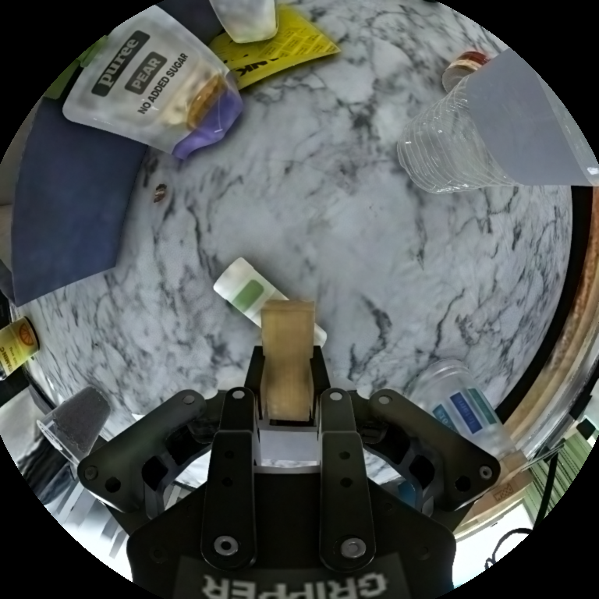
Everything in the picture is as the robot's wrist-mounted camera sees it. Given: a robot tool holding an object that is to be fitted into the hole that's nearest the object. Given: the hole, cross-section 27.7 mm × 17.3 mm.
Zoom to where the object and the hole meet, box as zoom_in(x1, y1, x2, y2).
zoom_in(190, 240, 410, 460)
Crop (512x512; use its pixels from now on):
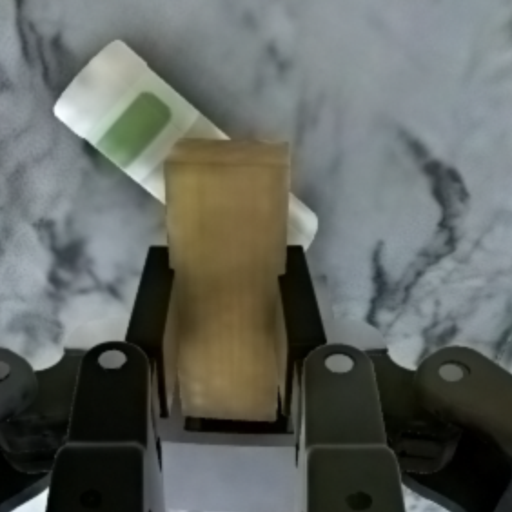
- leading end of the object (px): (231, 400)
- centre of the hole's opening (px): (242, 408)
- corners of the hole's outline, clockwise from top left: (196, 384), (290, 387), (292, 431), (189, 428)
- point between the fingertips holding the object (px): (227, 281)
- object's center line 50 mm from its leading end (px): (229, 251)
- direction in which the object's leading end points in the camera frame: [-0.02, 0.94, 0.33]
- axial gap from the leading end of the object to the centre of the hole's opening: 3.1 mm
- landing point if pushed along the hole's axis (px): (231, 407)
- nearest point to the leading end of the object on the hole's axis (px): (242, 401)
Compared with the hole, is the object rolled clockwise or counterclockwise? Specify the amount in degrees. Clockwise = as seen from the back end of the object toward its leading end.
clockwise, 1°
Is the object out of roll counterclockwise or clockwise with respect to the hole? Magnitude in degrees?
clockwise, 1°
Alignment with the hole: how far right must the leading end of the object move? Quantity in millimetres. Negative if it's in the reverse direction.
+3.1
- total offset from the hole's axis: 3.1 mm
